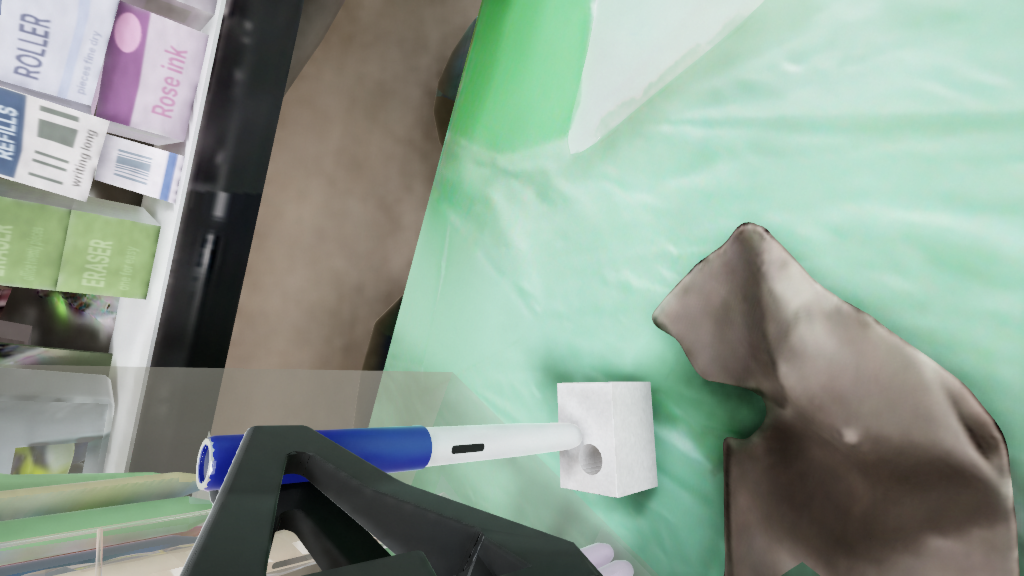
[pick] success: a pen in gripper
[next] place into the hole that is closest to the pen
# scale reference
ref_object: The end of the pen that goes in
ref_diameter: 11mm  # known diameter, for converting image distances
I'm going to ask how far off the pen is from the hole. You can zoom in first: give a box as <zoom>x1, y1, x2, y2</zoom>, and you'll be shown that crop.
<zoom>480, 360, 620, 500</zoom>
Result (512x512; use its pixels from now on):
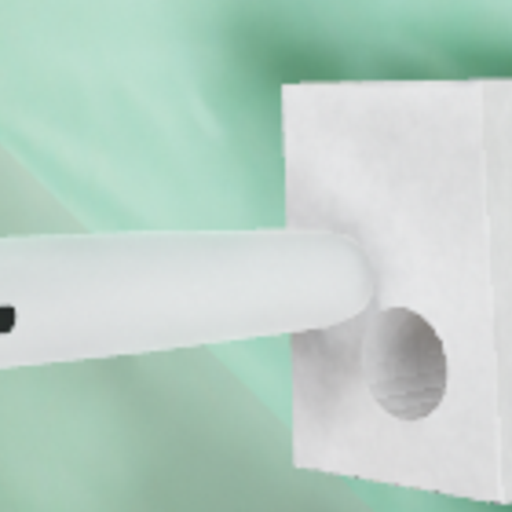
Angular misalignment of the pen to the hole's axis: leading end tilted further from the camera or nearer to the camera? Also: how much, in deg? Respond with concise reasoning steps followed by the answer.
If it were straight, the pen would be seen about 39° from end-on
It's seen about 37° from end-on
Its back end leans 39 - 37 = 2° nearer to the camera, so its leading end points further from the camera
Answer: further, 2 degrees
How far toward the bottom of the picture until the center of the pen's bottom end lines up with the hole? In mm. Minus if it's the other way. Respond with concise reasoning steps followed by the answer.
Leading end at [349, 275], hole at [403, 363]
Gap along the axis ≈ 1.4 mm
Pushed straight in, it lands at [356, 274]
Its miss has a component of 94.8 px toward the top of the picture
Scale that way ≈ 9.17 px/mm
Offset = 94.8 / 9.17 = 10.3 mm
Answer: 10.3
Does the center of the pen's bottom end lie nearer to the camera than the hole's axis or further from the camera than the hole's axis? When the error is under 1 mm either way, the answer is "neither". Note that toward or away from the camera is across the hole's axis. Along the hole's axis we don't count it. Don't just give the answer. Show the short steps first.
Leading end at [349, 275], hole at [403, 363]
Gap along the axis ≈ 1.4 mm
Pushed straight in, it lands at [356, 274]
Its miss has a component of 30.0 px further from the camera
Scale that way ≈ 6.77 px/mm
Offset = 30.0 / 6.77 = 4.4 mm
Answer: further
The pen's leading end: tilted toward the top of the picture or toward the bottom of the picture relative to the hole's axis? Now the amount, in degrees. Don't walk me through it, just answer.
down, 1 degree
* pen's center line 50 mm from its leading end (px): [37, 299]
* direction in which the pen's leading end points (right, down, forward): [0.70, 0.17, 0.70]
